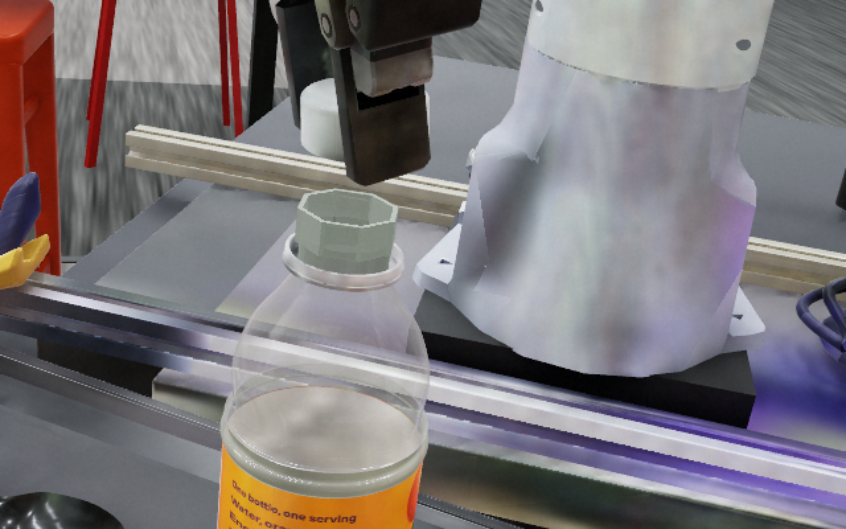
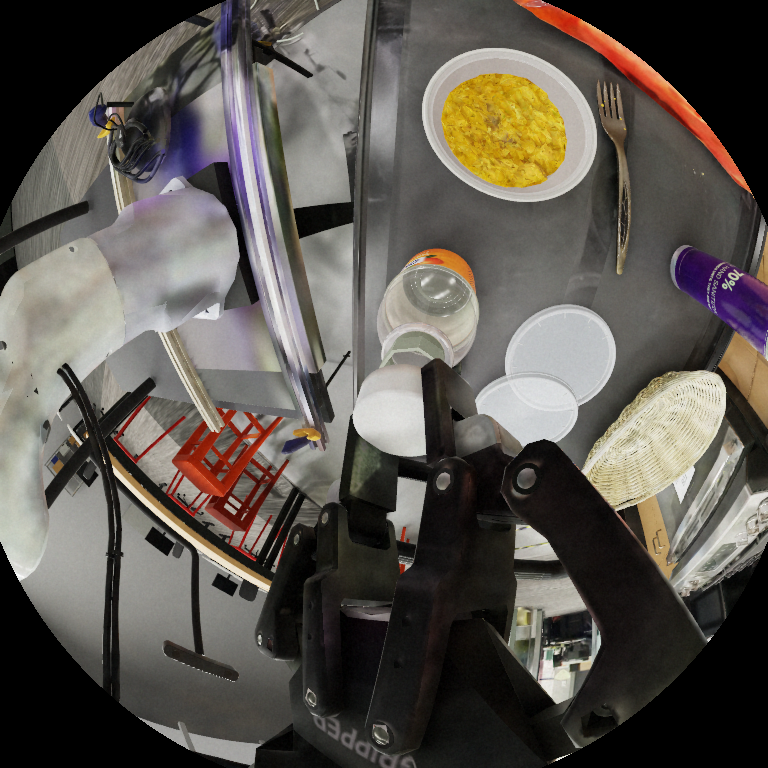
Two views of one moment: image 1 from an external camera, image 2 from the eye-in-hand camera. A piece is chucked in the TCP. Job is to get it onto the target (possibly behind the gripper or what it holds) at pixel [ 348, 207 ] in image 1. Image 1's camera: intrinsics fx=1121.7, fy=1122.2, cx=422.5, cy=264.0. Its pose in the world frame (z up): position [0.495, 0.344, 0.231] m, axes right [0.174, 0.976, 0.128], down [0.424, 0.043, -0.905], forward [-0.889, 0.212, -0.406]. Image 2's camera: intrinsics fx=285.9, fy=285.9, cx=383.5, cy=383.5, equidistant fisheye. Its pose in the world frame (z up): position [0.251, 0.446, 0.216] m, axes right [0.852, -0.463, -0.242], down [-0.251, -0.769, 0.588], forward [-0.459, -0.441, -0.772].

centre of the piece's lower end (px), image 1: (365,141)
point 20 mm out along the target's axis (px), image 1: (356,139)
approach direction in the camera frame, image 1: [-0.13, 0.90, 0.41]
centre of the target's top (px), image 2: (411,376)
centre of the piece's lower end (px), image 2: (405,400)
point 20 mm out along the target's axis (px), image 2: (403,406)
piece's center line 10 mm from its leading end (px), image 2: (402,420)
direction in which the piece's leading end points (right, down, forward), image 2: [0.18, -0.65, 0.74]
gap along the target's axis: 20 mm
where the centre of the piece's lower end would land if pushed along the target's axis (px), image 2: (414,370)
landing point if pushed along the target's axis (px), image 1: (357,211)
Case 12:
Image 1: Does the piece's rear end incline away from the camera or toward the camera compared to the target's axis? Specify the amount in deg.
1.8° toward
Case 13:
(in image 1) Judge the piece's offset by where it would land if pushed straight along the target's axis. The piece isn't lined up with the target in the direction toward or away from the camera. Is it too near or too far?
Too near
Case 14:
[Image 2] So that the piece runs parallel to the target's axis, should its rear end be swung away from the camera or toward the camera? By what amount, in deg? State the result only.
3.6° toward
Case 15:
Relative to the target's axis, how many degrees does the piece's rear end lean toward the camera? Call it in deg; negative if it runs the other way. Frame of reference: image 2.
-3.6
